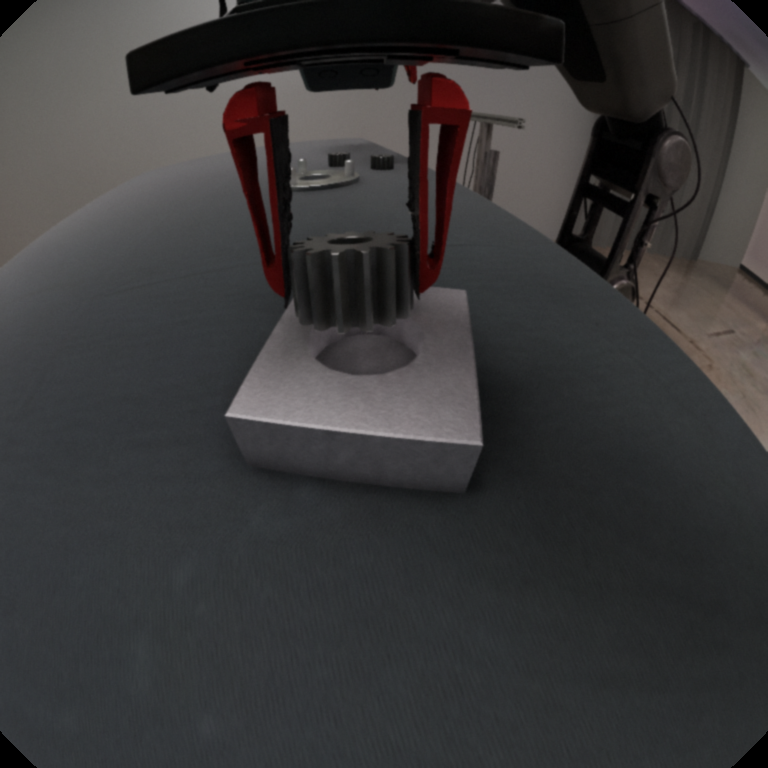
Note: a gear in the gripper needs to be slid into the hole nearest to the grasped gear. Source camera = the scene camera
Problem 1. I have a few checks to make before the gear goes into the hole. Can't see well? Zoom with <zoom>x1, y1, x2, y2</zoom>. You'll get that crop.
<zoom>240, 180, 490, 430</zoom>
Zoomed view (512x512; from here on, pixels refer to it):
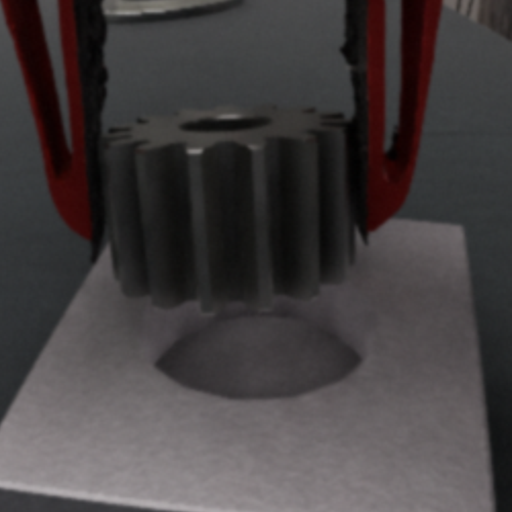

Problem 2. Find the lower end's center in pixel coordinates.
[234, 265]

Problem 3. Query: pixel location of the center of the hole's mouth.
[257, 319]

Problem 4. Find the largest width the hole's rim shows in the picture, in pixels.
237

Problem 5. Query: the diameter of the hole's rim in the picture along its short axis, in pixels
141

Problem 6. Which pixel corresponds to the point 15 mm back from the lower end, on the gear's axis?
[229, 184]

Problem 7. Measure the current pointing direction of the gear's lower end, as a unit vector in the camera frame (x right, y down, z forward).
[0.03, 0.84, 0.54]

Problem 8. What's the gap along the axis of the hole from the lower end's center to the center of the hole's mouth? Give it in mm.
12.9 mm

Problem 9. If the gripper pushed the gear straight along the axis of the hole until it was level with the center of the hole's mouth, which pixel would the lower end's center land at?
[236, 324]

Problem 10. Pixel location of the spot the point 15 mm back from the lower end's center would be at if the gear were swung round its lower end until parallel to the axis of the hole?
[231, 189]

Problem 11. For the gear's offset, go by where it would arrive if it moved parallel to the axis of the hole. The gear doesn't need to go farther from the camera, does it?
Yes, it does.

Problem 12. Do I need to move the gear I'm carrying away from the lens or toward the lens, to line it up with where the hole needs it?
I need to move it away from the lens.

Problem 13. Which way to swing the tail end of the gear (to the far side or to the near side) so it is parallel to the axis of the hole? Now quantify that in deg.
11° to the near side

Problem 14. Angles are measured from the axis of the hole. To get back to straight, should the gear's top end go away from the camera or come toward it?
Toward

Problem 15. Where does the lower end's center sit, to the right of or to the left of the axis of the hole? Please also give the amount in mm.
4.0 mm left

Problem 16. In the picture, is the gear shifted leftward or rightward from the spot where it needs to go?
It's shifted leftward.
